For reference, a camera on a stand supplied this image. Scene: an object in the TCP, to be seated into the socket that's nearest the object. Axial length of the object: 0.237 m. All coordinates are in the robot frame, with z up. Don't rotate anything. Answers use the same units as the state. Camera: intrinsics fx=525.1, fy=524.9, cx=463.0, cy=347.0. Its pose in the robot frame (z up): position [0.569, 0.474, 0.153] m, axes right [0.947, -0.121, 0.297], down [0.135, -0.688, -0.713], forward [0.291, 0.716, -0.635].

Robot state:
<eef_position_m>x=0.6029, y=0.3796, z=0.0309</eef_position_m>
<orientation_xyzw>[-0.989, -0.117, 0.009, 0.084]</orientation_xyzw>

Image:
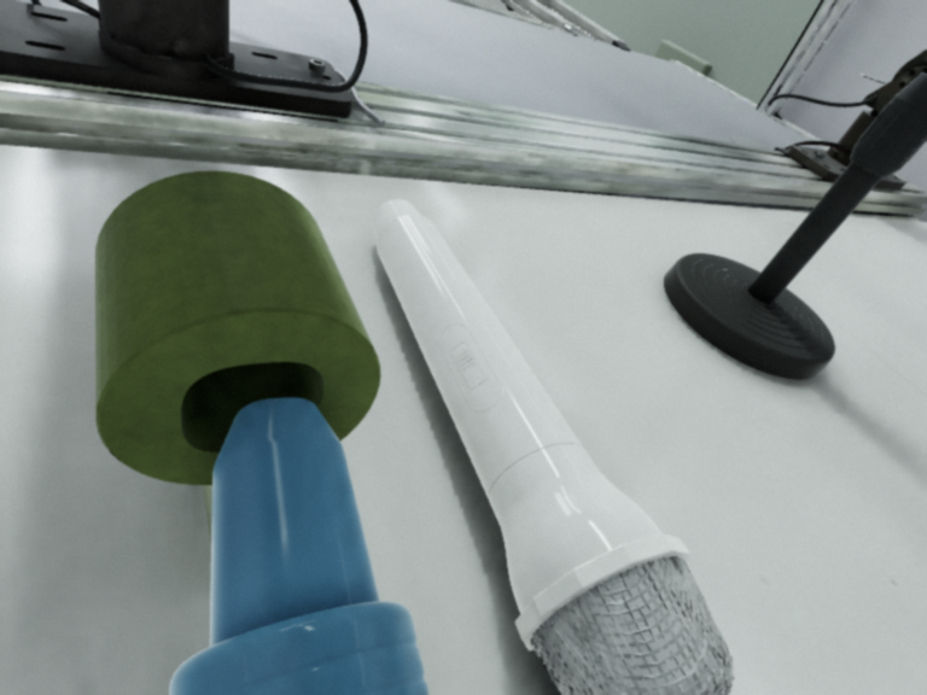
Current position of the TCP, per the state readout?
x=0.6029, y=0.3796, z=0.0309

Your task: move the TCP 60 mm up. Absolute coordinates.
x=0.6029, y=0.3796, z=0.0909

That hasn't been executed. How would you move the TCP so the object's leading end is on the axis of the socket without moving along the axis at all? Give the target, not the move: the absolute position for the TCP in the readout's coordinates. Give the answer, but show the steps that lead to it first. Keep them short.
Now at x=0.6029, y=0.3796, z=0.0309
Move by x=-0.0025, y=-0.0008, z=-0.0002
x: 0.6029 - 0.0025 = 0.6004
y: 0.3796 - 0.0008 = 0.3788
z: 0.0309 - 0.0002 = 0.0307
Answer: x=0.6004, y=0.3788, z=0.0307
